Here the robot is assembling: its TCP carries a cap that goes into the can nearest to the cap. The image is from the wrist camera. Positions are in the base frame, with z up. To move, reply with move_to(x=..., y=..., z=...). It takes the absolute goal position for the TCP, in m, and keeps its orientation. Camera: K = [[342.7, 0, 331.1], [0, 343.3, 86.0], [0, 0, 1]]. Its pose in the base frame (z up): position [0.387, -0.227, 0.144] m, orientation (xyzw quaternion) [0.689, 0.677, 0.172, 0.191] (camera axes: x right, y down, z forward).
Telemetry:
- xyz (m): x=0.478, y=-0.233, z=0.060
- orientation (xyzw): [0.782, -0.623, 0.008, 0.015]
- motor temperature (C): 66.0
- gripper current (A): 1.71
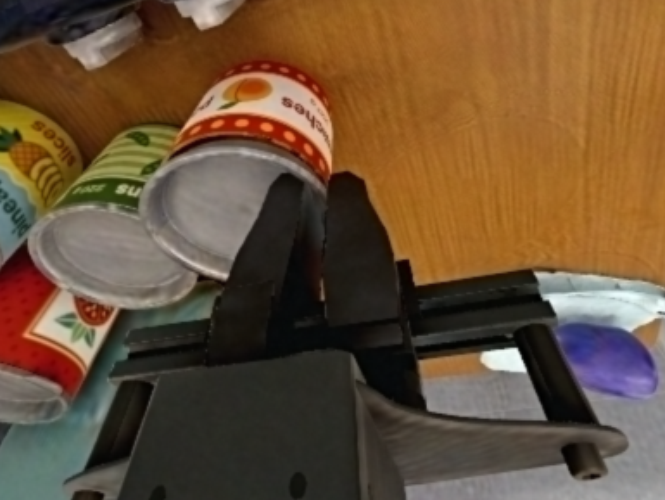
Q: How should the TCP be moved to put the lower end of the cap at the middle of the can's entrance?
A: move_to(x=0.481, y=-0.236, z=0.055)
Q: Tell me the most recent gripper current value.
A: 1.71 A
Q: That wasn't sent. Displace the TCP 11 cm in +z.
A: move_to(x=0.478, y=-0.233, z=0.170)
